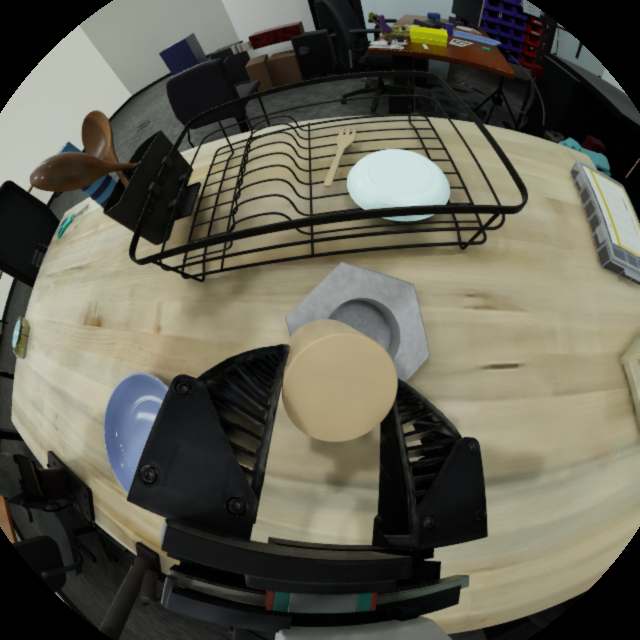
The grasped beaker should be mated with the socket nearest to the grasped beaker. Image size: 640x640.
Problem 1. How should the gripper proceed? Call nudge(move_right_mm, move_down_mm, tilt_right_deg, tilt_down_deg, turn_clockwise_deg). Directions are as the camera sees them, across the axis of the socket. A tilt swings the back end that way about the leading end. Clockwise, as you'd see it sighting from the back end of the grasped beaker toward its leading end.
nudge(30.3, -13.8, -4, -5, 0)
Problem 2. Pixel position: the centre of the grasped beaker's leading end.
(324, 361)
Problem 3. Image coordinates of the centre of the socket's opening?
(362, 338)
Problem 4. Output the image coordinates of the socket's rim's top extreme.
(362, 297)
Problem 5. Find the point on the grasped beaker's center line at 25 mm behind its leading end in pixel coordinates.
(331, 372)
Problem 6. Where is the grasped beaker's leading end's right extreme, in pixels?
(365, 359)
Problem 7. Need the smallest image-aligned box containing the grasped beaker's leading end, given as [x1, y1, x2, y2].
[282, 319, 365, 399]
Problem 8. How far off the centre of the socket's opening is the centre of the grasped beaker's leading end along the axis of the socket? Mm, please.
Hard to tell when looking along the axis: probably 12 to 33 mm. A side view would help.
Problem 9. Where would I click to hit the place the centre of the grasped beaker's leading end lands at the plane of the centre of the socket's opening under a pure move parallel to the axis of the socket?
(322, 356)
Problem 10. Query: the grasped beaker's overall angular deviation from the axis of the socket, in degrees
6.9
